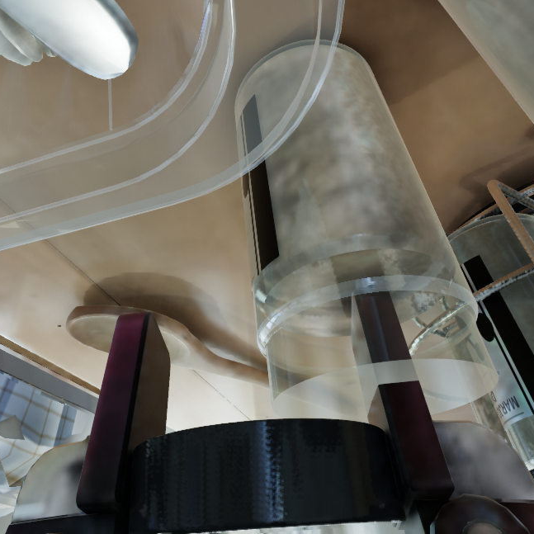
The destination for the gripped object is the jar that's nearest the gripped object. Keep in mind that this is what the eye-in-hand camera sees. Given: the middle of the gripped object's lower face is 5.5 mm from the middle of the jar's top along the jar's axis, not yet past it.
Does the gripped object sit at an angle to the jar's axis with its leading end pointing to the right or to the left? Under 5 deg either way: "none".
none

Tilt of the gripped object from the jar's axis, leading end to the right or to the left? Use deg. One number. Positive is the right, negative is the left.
0
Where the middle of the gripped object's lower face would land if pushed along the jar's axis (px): (255, 414)
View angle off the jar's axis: 76 deg
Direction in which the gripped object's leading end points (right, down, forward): [-0.05, -0.80, 0.60]

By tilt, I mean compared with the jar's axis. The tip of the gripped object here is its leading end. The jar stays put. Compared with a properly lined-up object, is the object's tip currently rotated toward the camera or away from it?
The tip is rotated 2° toward the camera.
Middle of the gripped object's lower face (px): (258, 446)
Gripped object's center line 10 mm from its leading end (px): (264, 513)
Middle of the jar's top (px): (380, 399)
